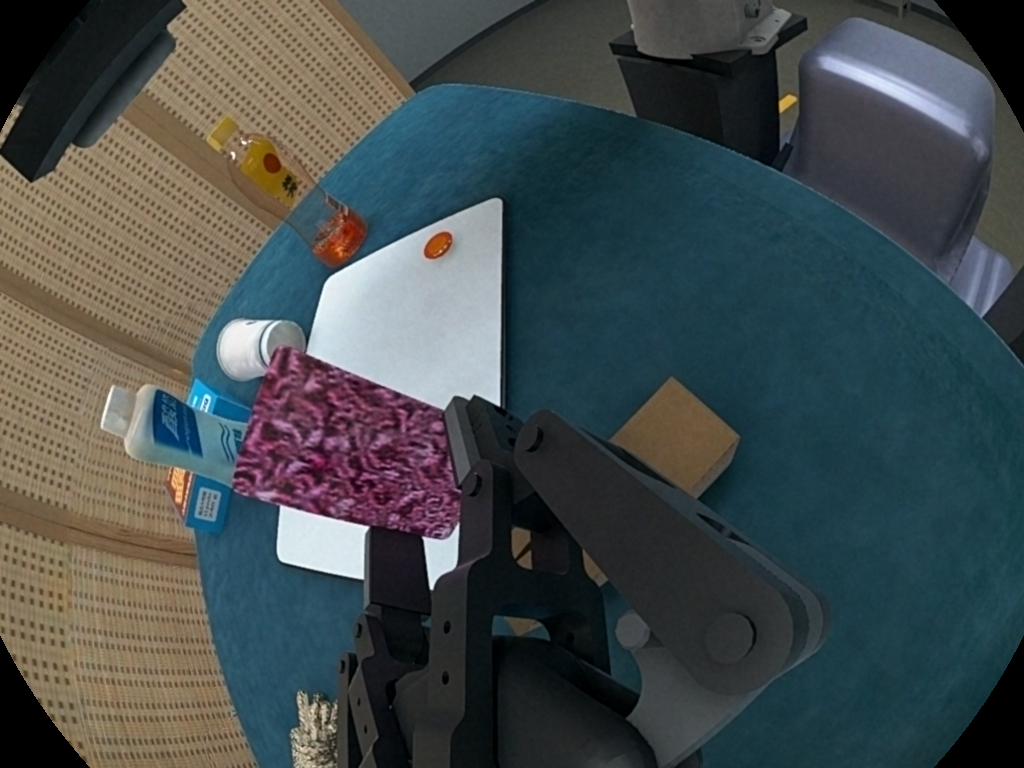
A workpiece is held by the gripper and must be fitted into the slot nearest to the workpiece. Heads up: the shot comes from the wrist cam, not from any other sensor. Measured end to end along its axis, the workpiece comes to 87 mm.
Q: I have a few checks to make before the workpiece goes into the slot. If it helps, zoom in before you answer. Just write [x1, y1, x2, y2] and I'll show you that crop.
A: [80, 168, 680, 768]
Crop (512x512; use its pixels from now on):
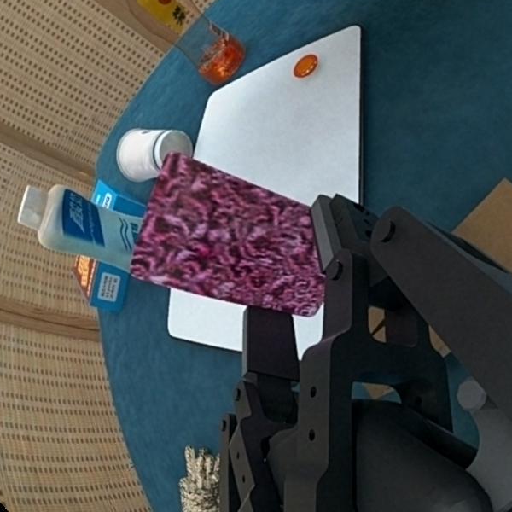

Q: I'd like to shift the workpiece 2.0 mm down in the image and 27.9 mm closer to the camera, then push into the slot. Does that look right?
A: No. Tilt the workpiece's rear end 23° closer to the camera, pivoting on its leading end. Then make that move, and push it straight in.

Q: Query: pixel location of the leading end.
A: (343, 277)

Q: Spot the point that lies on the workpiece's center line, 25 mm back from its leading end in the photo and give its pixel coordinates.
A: (294, 265)

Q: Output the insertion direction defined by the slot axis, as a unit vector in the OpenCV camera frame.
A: [0.45, 0.36, 0.82]

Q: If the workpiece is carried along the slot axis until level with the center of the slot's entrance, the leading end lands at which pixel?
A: (358, 281)

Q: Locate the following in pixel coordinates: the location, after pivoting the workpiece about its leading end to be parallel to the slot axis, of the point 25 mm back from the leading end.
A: (310, 268)
